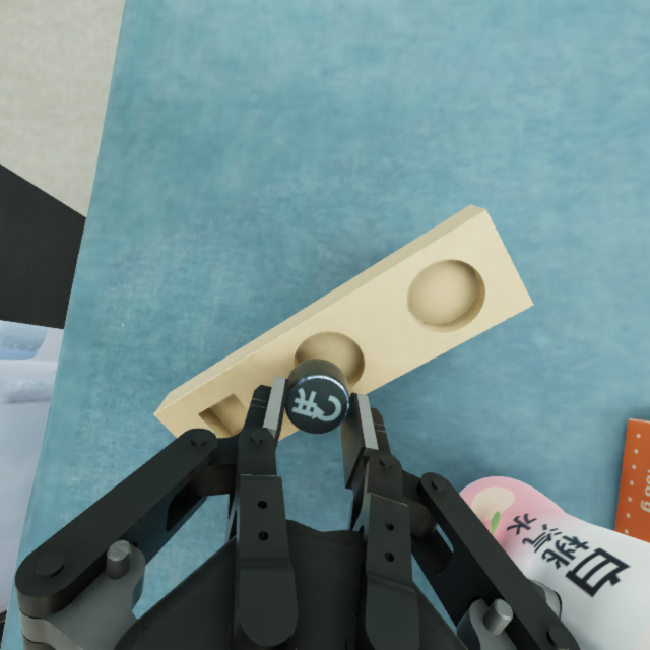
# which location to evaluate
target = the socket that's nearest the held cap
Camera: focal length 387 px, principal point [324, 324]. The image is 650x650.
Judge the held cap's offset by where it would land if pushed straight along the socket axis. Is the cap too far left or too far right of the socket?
left
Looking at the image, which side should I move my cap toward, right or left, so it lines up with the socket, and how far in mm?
Right, 5.2 mm
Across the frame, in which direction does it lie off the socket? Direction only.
left
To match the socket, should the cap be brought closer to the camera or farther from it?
Closer
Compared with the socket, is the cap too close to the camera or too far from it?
Too far
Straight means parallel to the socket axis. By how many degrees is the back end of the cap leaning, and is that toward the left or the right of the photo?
5°, toward the right.
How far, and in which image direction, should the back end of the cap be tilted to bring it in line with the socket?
5° to the left
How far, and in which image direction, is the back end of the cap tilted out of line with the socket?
5° to the right
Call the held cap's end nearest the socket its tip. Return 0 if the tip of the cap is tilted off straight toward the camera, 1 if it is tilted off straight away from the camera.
1
